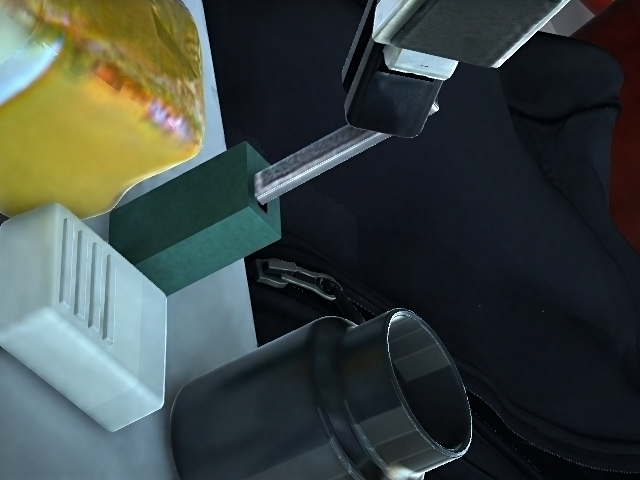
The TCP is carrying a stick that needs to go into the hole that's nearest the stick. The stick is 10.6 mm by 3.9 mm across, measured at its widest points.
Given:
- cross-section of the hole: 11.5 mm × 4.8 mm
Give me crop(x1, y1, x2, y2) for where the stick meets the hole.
crop(200, 90, 400, 290)
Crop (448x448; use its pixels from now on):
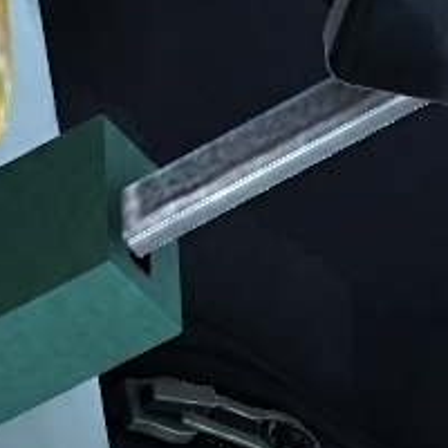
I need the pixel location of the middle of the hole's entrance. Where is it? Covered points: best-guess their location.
(138, 235)
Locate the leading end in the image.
(127, 225)
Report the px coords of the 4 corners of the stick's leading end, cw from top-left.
(117, 188), (135, 207), (137, 262), (119, 242)
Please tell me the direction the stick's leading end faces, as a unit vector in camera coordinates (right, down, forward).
[-0.84, 0.44, 0.33]
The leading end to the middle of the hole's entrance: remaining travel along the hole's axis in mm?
1.2 mm
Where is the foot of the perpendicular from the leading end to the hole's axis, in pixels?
(146, 231)
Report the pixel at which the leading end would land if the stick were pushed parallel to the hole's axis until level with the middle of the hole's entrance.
(119, 229)
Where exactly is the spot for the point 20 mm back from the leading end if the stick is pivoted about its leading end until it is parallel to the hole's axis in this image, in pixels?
(259, 156)
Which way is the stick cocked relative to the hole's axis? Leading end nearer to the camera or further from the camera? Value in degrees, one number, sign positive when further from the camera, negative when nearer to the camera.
-3
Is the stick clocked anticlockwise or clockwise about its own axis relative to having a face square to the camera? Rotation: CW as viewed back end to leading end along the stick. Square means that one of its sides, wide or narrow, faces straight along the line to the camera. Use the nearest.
anticlockwise
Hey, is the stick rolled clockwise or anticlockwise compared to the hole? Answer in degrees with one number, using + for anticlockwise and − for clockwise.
-4
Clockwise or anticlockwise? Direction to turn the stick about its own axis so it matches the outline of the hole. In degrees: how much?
4° anticlockwise
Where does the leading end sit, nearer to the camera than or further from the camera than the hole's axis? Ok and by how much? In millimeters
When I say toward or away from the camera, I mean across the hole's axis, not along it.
4.5 mm nearer
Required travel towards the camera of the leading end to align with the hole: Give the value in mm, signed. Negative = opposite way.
-4.5
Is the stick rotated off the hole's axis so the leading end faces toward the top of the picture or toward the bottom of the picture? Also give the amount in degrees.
1° down
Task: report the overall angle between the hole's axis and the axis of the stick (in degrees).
3
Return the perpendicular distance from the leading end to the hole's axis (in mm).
4.8
